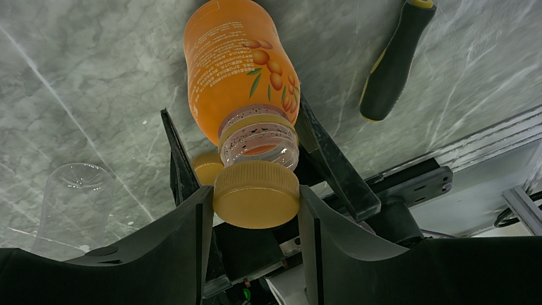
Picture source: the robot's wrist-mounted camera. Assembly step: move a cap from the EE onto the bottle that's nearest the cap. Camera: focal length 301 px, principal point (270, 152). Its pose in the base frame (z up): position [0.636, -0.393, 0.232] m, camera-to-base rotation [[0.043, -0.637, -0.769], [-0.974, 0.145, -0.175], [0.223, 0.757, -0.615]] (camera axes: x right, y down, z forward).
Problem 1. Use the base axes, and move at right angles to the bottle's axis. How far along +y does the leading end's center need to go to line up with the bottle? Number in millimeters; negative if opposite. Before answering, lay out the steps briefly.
Move right ≈ 5.5 mm, along [0.15, -0.99, 0.00]
Move to the far side ≈ -6.3 mm, along [-0.99, -0.15, 0.00]
y: 5.5 × -0.99 + -6.3 × -0.15 = -4.5 mm
Answer: -4.5

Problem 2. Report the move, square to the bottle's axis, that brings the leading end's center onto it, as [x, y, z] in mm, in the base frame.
[7.1, -4.5, 0.0]

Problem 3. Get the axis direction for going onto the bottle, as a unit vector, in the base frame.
[0.00, 0.00, -1.00]

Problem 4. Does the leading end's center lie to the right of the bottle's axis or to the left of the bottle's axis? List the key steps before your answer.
Leading end at (256, 186), bottle at (264, 167)
Gap along the axis ≈ 5.5 mm
Pushed straight on, it lands at (254, 177)
Its miss has a component of 11.4 px left
Scale that way ≈ 2.06 px/mm
Offset = 11.4 / 2.06 = 5.5 mm
Answer: left

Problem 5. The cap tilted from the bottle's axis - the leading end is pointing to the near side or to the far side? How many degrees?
far side, 3°

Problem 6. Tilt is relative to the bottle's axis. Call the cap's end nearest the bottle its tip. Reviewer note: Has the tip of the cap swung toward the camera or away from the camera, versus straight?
The tip has swung 3° away from the camera.

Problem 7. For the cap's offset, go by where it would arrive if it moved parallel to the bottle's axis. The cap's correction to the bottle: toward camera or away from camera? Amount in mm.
Toward camera, 6.3 mm.

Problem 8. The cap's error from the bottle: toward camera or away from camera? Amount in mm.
Away from camera, 6.3 mm.

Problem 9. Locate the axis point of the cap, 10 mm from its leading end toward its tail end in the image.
(256, 204)

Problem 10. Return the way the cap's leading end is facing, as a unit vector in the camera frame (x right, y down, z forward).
[-0.02, -0.76, 0.65]
